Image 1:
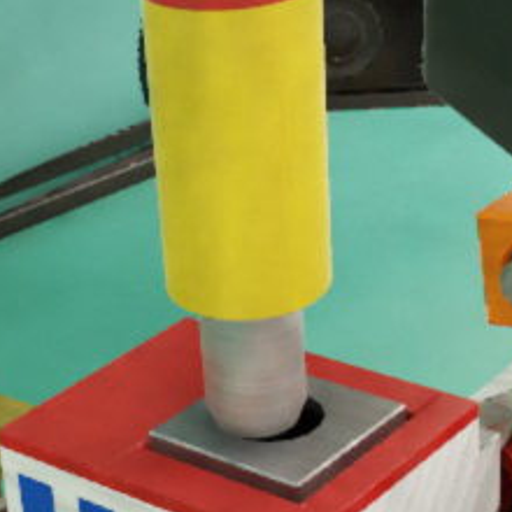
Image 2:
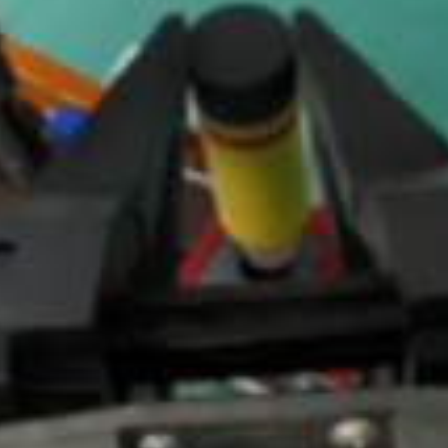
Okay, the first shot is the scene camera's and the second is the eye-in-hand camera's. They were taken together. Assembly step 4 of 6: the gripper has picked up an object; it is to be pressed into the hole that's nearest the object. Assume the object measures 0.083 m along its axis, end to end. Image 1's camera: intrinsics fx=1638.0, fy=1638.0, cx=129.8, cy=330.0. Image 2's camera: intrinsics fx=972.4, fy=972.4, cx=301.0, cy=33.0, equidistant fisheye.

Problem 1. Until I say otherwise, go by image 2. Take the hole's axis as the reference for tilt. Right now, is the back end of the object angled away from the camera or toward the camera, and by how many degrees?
Away from the camera, 3 degrees
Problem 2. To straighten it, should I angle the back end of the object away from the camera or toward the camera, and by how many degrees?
Toward the camera, 3 degrees
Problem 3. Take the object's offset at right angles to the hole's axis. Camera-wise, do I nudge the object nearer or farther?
nearer
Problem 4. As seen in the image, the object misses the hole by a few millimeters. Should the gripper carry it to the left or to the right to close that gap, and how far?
To the left, 2 mm
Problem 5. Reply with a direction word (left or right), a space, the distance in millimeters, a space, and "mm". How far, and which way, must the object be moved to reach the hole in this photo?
left 2 mm
